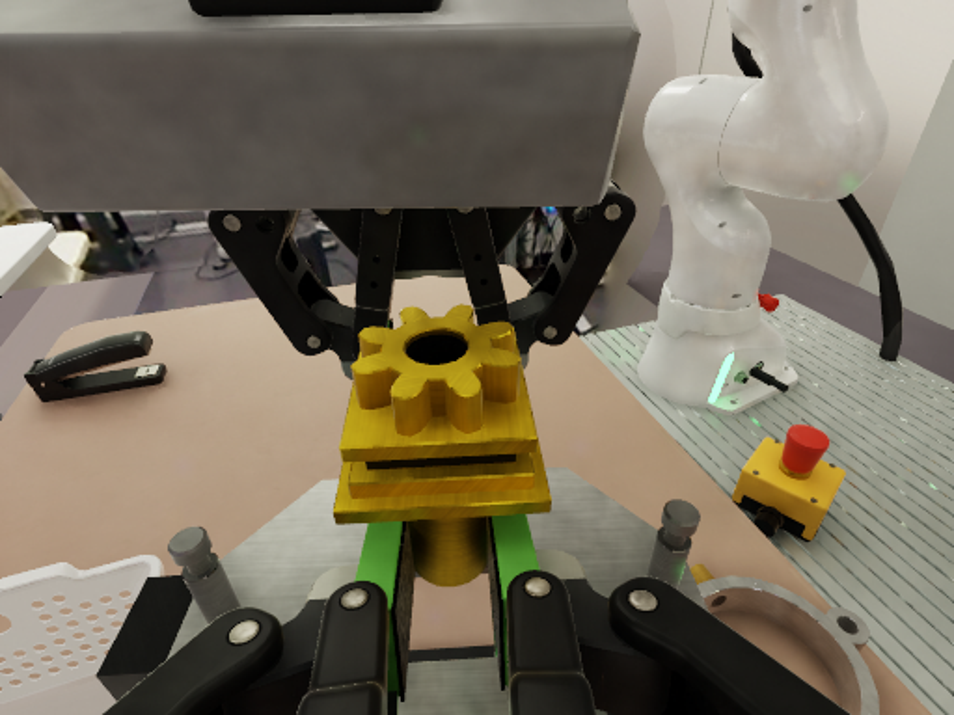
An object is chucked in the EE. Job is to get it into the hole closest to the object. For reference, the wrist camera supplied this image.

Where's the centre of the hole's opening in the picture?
(445, 601)

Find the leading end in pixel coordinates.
(450, 549)

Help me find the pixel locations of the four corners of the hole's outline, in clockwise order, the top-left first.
(392, 555), (497, 549), (508, 656), (382, 664)

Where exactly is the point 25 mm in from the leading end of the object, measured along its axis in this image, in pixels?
(446, 489)

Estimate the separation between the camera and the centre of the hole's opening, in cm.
18.4 cm

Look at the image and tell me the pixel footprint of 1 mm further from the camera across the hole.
2.9

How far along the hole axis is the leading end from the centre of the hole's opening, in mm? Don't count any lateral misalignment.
34 mm

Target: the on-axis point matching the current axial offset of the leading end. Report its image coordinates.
(439, 531)

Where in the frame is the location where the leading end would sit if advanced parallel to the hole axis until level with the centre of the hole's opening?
(455, 619)

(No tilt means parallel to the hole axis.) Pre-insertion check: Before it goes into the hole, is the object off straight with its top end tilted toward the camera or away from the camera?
Its top end is tilted 3° toward the camera.

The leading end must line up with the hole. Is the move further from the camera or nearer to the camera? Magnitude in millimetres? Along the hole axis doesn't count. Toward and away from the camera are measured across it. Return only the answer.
7 mm further

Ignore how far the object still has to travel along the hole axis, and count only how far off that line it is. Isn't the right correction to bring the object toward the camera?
No

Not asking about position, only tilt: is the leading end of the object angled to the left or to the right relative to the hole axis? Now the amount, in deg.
0°

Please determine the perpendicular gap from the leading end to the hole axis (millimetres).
7

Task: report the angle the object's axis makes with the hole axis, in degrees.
3
